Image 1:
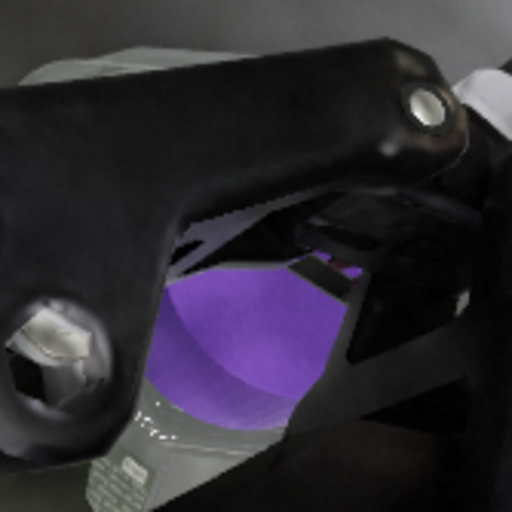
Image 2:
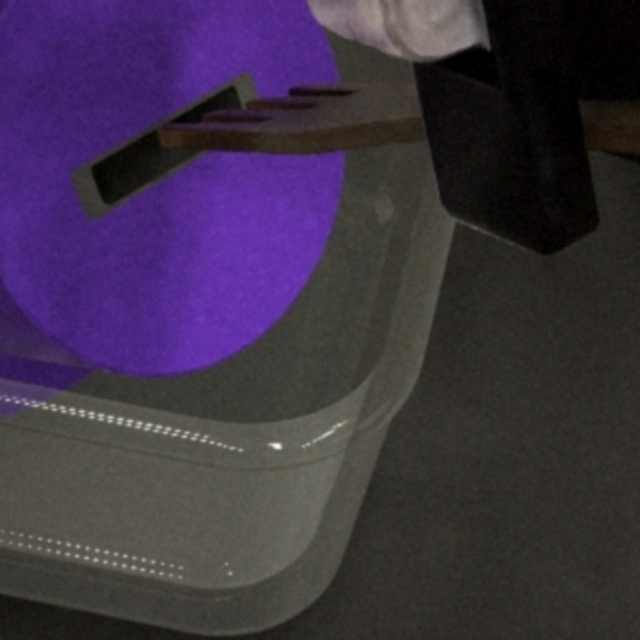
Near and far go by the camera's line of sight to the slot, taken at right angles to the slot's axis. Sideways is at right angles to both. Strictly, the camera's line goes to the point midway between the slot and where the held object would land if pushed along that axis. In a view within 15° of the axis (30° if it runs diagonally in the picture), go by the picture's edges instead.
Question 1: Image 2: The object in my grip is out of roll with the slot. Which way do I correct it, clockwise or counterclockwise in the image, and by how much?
Counterclockwise, by 10°.
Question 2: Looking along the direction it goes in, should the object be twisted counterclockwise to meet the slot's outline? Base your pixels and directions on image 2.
Yes.
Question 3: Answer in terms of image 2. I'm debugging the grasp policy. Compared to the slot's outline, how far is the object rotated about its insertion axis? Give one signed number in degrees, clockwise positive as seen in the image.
10°
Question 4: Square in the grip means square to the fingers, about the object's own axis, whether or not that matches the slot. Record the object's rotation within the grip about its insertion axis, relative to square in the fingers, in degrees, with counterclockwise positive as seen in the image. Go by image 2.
-8°
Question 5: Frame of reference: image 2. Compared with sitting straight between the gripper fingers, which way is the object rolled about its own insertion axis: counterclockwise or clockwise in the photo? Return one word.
clockwise
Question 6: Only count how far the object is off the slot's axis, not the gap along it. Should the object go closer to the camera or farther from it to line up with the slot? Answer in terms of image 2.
Farther
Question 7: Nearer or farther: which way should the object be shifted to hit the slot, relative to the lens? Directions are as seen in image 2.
Farther
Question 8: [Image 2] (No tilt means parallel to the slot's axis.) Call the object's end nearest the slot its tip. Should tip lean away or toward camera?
toward
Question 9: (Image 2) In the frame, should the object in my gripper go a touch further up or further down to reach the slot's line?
down
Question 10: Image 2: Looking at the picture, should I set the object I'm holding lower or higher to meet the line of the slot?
lower
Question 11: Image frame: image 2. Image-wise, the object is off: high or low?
High
